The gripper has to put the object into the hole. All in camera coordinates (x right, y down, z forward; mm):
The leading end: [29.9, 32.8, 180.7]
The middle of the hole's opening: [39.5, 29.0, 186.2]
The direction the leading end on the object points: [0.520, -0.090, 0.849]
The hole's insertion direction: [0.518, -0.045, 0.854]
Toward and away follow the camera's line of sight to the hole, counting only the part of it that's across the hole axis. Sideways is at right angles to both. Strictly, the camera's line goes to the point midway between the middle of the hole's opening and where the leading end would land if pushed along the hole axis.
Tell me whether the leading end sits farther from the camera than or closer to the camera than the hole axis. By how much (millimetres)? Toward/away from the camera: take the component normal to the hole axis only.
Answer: Farther, 6.3 mm

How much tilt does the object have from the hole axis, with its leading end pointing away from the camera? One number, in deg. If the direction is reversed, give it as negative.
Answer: -1.6

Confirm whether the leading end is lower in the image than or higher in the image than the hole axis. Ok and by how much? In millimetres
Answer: Lower, 0.1 mm

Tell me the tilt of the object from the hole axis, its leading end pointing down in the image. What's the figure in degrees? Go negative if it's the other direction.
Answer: -2.1
